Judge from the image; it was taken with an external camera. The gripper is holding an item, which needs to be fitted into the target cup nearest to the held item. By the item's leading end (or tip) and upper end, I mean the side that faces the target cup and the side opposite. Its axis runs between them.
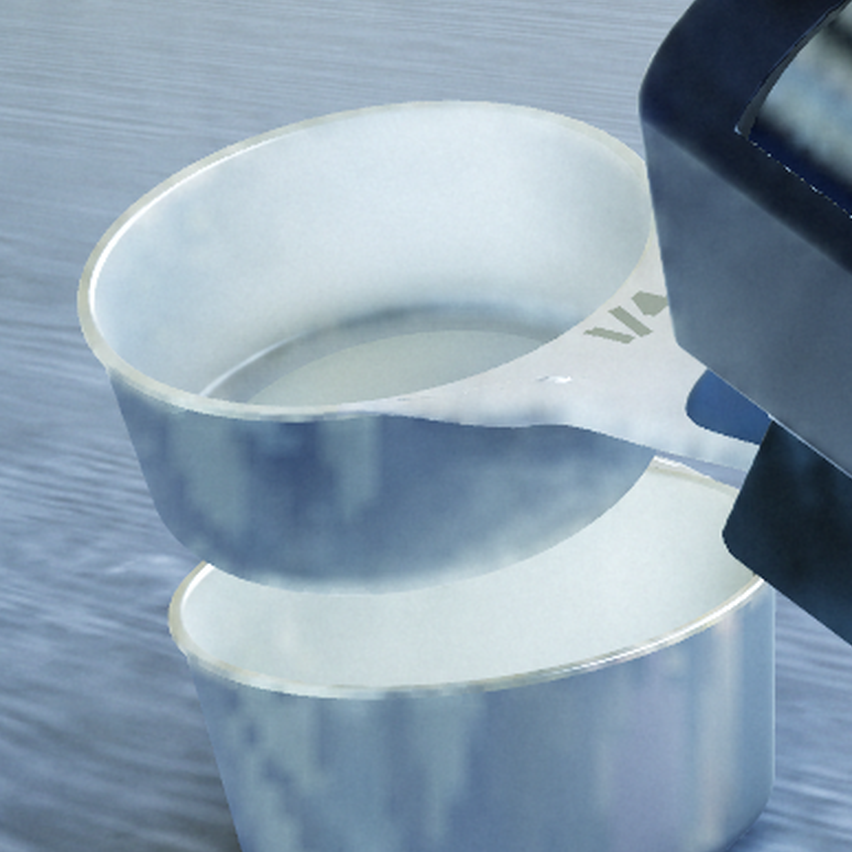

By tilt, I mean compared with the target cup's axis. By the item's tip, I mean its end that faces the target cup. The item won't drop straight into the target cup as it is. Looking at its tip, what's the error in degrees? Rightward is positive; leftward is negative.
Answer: +3°
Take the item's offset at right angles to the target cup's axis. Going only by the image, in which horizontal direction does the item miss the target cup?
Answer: Leftward
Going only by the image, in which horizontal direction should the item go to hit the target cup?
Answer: Rightward
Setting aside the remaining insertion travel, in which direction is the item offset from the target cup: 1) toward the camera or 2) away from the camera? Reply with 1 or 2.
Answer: 1
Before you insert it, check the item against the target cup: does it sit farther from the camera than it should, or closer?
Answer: Closer
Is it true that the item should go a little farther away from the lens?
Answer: Yes
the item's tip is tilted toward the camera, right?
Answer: no
